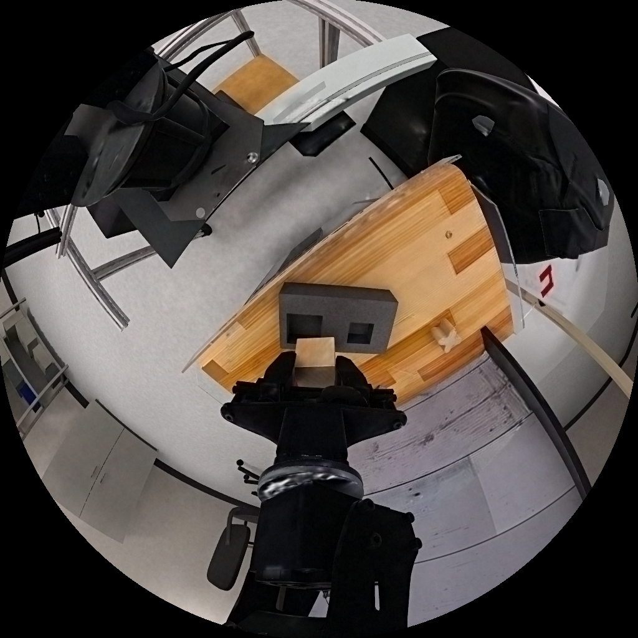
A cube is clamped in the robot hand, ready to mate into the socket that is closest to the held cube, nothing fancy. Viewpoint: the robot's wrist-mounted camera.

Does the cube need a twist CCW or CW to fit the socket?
It needs a 9° twist CW.
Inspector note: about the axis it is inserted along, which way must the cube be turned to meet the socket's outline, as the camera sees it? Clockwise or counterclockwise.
clockwise
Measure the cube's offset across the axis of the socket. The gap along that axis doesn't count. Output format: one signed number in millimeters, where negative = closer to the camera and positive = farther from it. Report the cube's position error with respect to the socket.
2.3
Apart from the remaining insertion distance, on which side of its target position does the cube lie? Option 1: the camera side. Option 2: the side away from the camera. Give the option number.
2
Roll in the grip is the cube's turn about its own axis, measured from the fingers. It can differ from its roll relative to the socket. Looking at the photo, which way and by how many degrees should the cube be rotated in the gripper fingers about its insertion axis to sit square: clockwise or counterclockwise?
clockwise, 8°
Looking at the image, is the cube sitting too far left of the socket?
No
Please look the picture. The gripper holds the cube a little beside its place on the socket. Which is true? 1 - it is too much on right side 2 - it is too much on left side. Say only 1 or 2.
1
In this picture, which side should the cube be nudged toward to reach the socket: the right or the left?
It should be nudged toward the left.
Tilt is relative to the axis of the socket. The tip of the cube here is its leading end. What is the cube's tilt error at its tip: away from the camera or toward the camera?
The tip is off by 10° toward the camera.
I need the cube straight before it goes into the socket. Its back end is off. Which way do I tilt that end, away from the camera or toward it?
Toward the camera.
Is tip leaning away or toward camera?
toward
